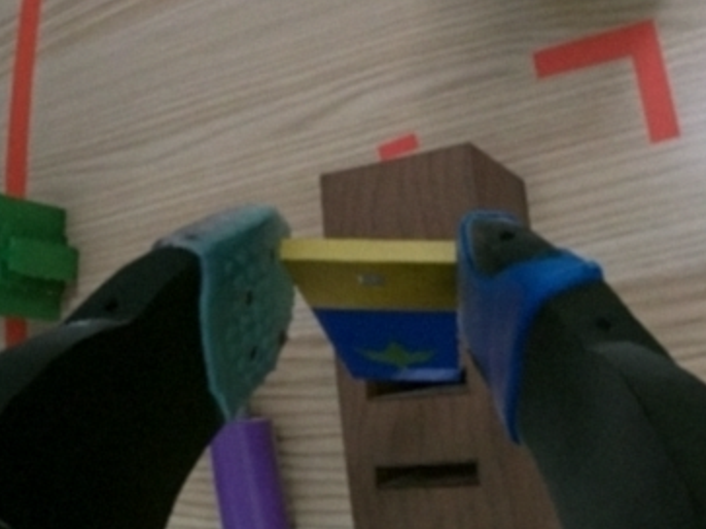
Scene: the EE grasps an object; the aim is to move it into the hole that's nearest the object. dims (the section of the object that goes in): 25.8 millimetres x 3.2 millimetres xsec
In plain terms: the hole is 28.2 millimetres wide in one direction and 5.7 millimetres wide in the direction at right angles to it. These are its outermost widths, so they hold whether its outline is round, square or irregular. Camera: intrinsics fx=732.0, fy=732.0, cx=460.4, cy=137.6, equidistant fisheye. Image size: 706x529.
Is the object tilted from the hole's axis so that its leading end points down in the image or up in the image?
Down
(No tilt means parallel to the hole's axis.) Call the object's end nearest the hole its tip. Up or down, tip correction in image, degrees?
Up 13.6°
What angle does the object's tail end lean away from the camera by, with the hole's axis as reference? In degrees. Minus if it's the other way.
-22.4
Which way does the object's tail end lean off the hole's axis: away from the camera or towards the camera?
Towards
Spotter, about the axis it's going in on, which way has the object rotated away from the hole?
Clockwise
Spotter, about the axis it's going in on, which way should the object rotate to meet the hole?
Counterclockwise
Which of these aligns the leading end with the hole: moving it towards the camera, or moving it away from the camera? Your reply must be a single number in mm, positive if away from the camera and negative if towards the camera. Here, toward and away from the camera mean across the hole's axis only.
4.3
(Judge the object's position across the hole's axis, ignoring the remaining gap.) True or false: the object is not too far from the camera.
True
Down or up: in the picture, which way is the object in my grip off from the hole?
up
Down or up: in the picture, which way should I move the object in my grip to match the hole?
down
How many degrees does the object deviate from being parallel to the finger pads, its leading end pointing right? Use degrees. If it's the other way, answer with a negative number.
2.1
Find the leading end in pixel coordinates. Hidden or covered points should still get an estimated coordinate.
(406, 374)
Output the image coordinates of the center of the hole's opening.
(414, 385)
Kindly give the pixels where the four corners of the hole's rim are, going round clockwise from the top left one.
(363, 377), (465, 367), (468, 392), (365, 401)
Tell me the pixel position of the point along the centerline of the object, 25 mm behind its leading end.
(397, 346)
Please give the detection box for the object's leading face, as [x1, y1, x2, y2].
[352, 366, 460, 381]
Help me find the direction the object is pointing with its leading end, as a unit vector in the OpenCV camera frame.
[0.01, 0.53, 0.85]
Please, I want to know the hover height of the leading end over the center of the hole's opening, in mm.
12.9
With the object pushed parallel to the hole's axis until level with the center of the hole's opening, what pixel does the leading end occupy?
(427, 371)
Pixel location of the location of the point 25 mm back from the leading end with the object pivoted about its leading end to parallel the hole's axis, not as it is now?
(356, 380)
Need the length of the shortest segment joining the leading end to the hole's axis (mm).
5.2
